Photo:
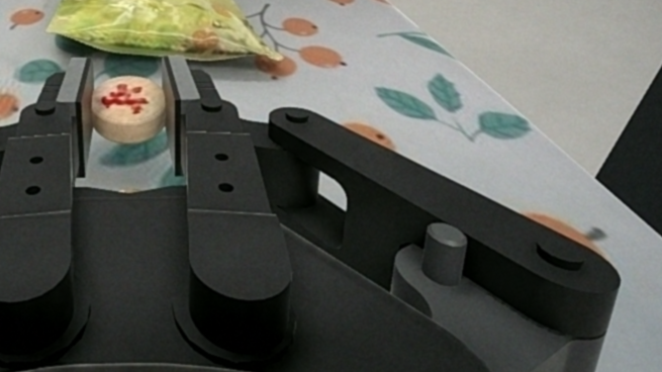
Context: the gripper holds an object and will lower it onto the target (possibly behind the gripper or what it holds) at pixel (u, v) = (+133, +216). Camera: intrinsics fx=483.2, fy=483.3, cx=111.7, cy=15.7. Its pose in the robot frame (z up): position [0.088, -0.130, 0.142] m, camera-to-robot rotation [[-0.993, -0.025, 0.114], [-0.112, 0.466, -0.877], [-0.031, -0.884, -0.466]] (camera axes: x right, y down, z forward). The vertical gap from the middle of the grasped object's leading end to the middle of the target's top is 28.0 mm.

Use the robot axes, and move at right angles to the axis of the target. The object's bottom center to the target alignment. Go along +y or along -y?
+y
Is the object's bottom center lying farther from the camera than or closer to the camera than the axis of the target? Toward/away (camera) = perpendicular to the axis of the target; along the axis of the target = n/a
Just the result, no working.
farther
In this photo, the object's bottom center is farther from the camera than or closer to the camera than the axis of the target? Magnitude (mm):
farther, 14.6 mm
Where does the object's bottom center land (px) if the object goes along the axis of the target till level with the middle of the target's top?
(130, 181)
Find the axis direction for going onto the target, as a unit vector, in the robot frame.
[0.00, 0.00, -1.00]
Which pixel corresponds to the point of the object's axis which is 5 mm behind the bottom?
(128, 107)
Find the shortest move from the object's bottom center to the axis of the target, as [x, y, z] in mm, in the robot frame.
[-2.1, 14.5, 0.0]
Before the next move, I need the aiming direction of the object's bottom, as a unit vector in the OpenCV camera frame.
[0.04, 0.89, 0.46]
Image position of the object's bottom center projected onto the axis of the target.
(132, 151)
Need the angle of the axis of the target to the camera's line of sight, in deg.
40°
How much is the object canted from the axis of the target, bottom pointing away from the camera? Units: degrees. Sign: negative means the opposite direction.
-1
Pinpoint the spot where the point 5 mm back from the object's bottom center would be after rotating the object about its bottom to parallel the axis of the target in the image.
(128, 107)
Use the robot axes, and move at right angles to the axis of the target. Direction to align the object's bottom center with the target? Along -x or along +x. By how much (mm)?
-x, 2.1 mm
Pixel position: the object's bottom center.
(128, 119)
